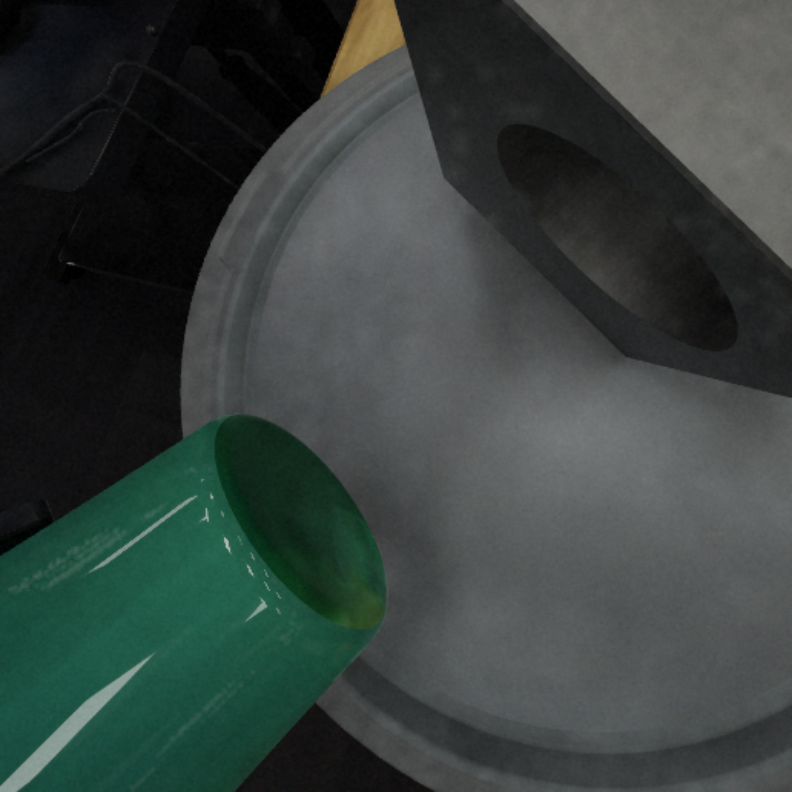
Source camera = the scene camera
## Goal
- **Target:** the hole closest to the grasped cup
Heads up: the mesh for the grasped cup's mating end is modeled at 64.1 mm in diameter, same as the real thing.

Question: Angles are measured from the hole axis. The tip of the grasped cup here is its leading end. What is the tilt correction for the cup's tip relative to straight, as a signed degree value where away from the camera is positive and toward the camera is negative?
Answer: -6°
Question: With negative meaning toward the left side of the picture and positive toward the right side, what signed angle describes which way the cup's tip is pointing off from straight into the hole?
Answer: +6°
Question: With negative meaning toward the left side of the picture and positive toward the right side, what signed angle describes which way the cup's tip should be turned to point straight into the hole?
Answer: -6°
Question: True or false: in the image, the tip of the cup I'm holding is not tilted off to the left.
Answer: True
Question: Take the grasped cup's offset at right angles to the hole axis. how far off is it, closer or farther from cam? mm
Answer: farther, 6 mm
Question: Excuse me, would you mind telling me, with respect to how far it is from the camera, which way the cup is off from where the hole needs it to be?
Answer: Too far from the camera
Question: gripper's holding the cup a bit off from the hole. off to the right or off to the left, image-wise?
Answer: to the left
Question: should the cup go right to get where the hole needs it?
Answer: yes
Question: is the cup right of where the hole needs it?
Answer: no
